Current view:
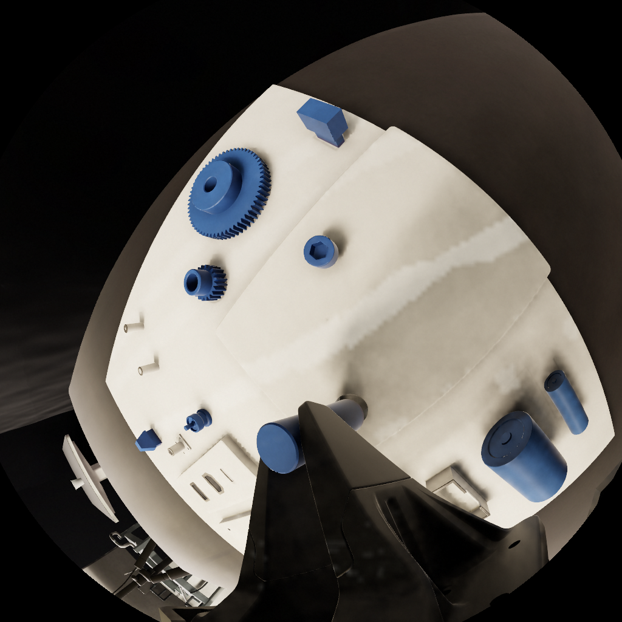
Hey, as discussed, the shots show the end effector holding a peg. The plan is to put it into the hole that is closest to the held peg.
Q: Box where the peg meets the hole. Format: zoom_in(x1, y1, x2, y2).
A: zoom_in(250, 360, 450, 560)
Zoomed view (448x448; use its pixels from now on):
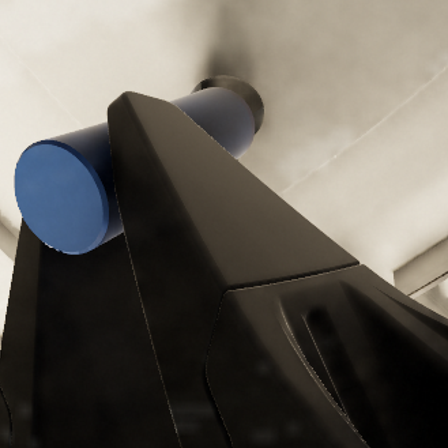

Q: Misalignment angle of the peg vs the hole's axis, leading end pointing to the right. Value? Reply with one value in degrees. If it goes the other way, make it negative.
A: +18

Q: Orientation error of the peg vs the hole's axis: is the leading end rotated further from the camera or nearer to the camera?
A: further

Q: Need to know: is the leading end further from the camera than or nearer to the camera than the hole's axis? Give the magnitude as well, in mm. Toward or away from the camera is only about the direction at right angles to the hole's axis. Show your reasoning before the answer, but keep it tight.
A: Leading end at (218, 124), hole at (224, 111)
Gap along the axis ≈ 7.1 mm
Pushed straight in, it lands at (225, 109)
Its miss has a component of 1.6 px nearer to the camera
Scale that way ≈ 4.05 px/mm
Offset = 1.6 / 4.05 = 0.4 mm
Answer: nearer, 0.4 mm
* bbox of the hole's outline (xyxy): [187, 76, 264, 144]
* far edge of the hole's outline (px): (211, 141)
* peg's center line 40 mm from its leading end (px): (98, 181)
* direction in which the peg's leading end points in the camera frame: [0.55, 0.17, 0.82]
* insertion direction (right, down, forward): [0.33, -0.06, 0.94]
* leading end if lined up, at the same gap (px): (218, 126)
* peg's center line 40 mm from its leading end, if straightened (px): (160, 251)
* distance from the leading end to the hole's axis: 0.4 mm
